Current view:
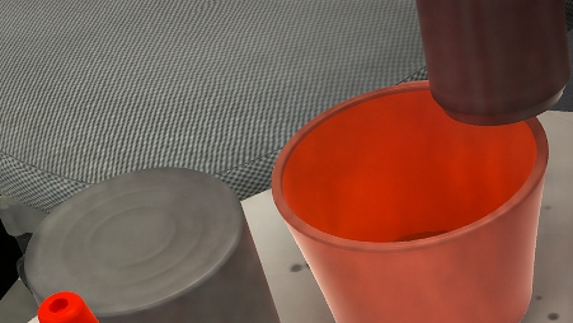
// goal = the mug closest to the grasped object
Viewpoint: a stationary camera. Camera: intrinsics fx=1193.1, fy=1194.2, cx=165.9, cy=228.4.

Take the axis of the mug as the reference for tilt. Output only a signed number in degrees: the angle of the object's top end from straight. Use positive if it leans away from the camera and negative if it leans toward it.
5
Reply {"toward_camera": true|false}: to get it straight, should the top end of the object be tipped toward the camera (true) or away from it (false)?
{"toward_camera": true}
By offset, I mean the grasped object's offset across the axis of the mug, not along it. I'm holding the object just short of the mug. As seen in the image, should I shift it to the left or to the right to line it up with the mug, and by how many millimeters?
To the left, 21.1 mm
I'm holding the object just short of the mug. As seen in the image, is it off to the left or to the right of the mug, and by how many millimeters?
To the right, 21.1 mm
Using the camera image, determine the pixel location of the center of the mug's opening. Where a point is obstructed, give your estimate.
[404, 158]
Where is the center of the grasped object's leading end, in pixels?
[501, 96]
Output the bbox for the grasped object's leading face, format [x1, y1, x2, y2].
[439, 66, 565, 127]
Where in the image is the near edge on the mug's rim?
[413, 239]
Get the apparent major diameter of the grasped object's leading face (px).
127
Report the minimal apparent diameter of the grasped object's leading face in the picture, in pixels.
59
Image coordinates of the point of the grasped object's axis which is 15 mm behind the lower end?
[492, 29]
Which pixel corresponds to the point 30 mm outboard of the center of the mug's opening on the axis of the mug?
[382, 37]
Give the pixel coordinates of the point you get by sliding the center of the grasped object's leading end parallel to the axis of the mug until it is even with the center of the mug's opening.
[506, 140]
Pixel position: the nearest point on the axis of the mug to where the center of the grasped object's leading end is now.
[396, 115]
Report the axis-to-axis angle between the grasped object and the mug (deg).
5
